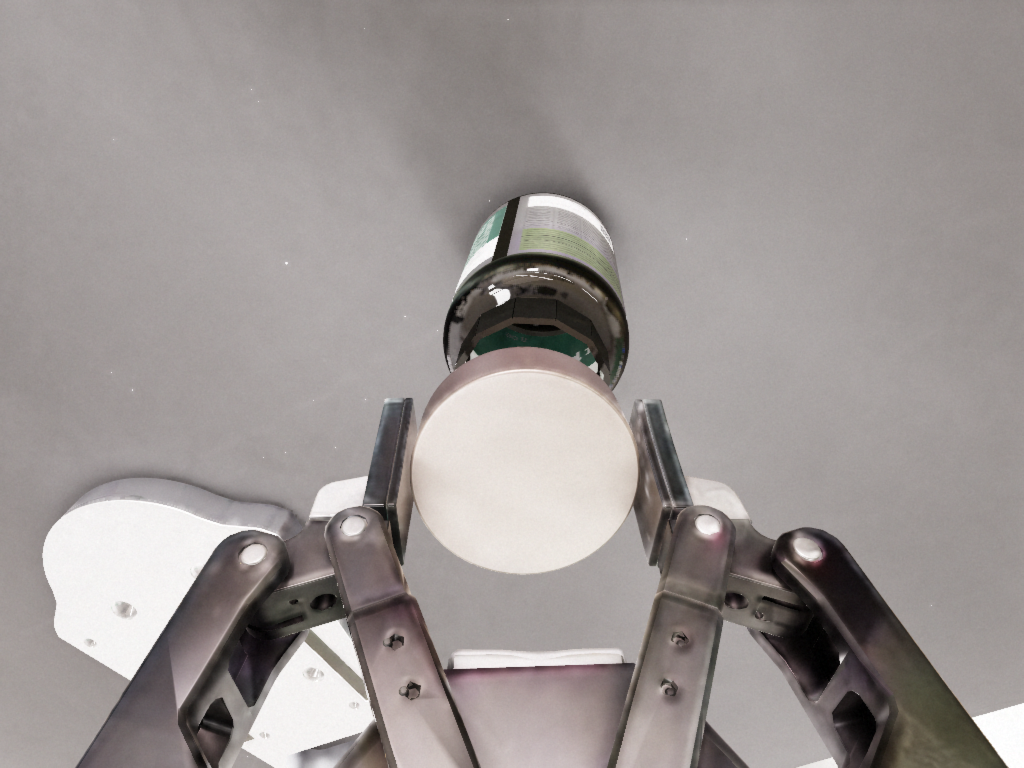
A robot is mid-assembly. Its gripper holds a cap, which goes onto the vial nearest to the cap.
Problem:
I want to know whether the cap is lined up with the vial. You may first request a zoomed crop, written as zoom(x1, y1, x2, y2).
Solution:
zoom(370, 270, 760, 660)
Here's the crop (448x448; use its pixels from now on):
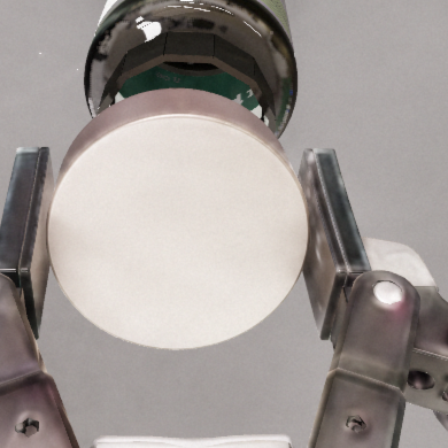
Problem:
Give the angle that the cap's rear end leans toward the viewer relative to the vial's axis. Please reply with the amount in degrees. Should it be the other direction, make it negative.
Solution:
10
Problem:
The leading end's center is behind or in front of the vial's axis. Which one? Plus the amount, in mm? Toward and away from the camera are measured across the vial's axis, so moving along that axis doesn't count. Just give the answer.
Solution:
in front, 1.8 mm
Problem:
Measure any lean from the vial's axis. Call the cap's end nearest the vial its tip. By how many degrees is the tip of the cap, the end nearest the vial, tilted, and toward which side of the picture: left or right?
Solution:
4° to the left
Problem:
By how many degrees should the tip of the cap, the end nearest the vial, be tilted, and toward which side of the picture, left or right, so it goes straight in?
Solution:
4° to the right
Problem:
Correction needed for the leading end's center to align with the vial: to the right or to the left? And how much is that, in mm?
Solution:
right, 1.0 mm
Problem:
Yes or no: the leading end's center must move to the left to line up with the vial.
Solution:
no
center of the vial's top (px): [185, 135]
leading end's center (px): [175, 201]
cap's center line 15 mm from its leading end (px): [177, 233]
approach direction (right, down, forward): [0.07, -0.50, 0.86]
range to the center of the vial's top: 20.3 cm
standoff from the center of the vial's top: 32.8 mm
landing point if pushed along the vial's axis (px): [182, 129]
